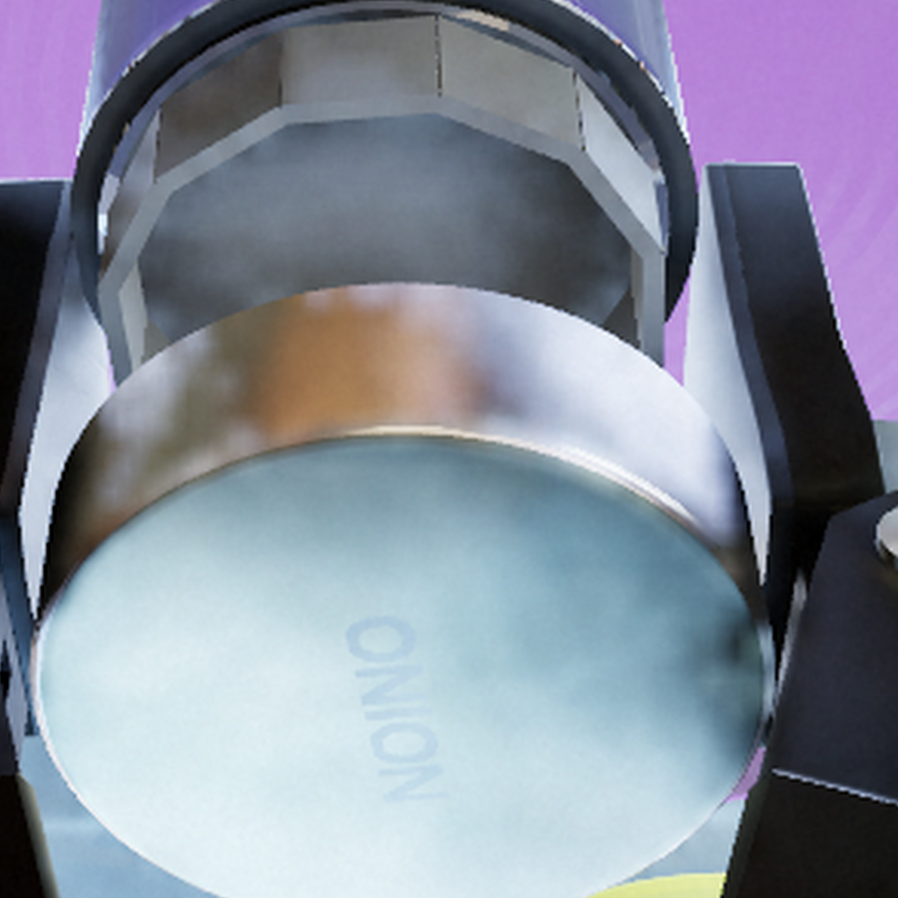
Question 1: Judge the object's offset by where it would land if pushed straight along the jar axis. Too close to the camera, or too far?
Too far.

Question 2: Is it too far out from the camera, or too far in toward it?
Too far out from the camera, 6.1 mm.

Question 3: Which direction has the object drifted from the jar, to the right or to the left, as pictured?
It has drifted to the right.

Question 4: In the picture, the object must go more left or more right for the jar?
More left
